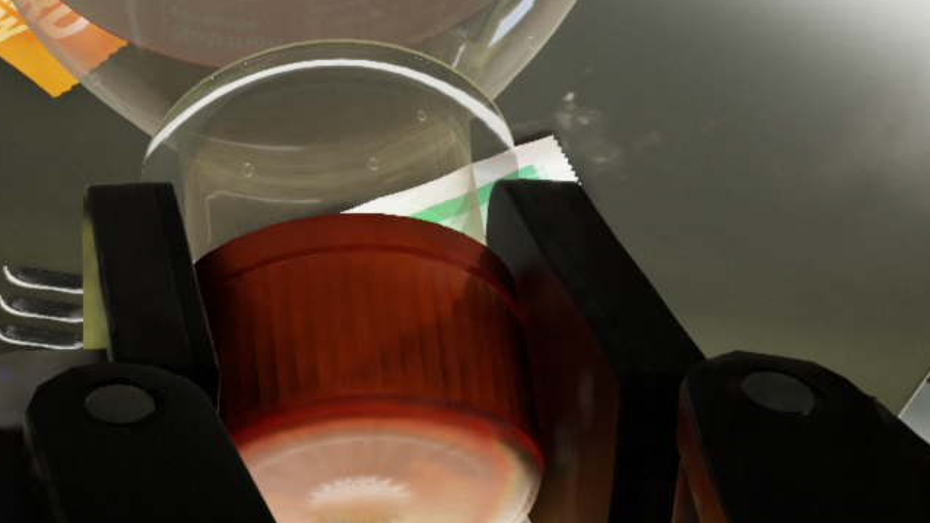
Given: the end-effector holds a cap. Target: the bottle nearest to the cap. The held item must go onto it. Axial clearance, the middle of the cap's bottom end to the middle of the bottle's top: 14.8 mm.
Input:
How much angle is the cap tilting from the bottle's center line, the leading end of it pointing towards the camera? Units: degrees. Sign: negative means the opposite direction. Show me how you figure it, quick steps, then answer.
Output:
Leading end at (336, 321)
10 mm back along its center line: (349, 427)
If it were straight, that would be at (346, 415)
The difference has a component of 12.8 px further from the camera
At about 8.24 px/mm, that's 12.8 / 8.24 = 1.6 mm
Its back end leans asin(1.6 / 10) = 9° that way, so its leading end points nearer to the camera
Answer: 9
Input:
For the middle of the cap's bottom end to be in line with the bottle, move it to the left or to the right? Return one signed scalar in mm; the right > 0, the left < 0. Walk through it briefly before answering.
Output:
Leading end at (336, 321), bottle at (328, 196)
Gap along the axis ≈ 14.8 mm
Pushed straight on, it lands at (322, 197)
Its miss has a component of 5.9 px to the left
Scale that way ≈ 11.51 px/mm
Offset = 5.9 / 11.51 = 0.5 mm
Answer: 0.5
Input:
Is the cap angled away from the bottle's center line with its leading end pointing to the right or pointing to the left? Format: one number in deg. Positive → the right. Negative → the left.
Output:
0
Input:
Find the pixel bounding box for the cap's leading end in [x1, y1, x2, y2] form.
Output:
[157, 212, 518, 416]
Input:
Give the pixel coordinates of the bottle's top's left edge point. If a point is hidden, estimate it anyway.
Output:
(141, 216)
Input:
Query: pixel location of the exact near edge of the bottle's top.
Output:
(312, 51)
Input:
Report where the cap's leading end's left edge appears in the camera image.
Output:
(158, 339)
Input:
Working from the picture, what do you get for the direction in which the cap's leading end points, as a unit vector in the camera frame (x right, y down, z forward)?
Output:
[0.00, -0.77, 0.63]
